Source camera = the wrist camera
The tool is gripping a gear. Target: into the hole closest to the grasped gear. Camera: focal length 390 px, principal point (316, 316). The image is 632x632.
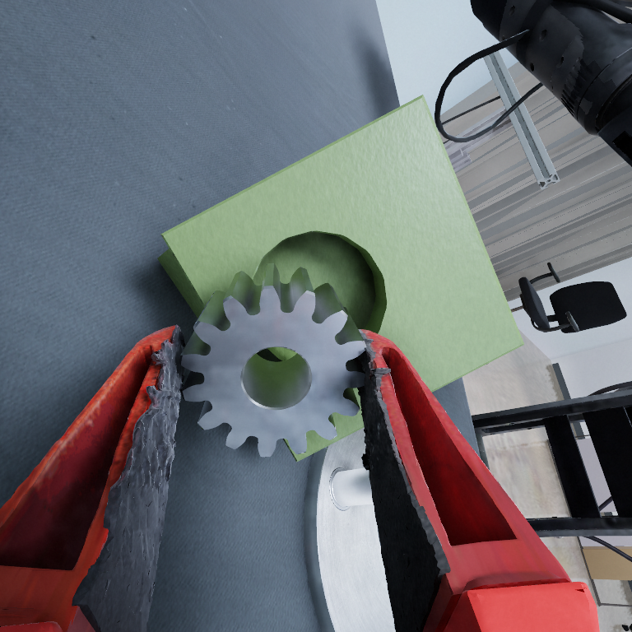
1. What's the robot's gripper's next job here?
Tilt the gear's rear end 7.2 deg up in the image, pivoting on its leading end. Move the gear 12.7 mm right and 7.8 mm up in the image. Then push it straight in.
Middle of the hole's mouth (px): (318, 302)
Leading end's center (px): (276, 336)
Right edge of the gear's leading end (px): (350, 335)
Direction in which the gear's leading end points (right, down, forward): [-0.09, -0.32, 0.94]
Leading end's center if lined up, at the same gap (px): (321, 309)
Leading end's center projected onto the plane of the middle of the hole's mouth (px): (277, 327)
